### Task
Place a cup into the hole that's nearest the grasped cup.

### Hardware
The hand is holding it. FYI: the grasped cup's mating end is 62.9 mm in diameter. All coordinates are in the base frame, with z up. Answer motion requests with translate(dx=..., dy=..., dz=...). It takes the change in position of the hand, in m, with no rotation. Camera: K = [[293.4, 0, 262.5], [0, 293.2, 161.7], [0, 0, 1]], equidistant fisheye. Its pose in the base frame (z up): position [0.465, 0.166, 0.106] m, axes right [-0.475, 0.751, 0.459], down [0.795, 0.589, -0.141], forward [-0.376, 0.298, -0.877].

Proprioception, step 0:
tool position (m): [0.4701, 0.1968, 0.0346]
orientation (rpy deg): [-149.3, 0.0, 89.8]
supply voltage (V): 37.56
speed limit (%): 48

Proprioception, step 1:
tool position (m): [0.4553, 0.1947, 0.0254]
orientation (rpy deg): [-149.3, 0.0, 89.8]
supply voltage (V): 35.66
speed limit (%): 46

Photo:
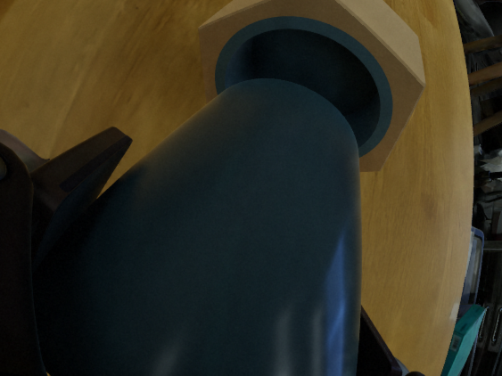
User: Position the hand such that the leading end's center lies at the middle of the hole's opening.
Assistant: translate(dx=-0.0228, dy=-0.0006, dz=-0.0045)
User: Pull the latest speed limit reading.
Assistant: 46%
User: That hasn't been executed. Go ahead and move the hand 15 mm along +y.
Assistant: translate(dx=0.0000, dy=0.0150, dz=0.0000)
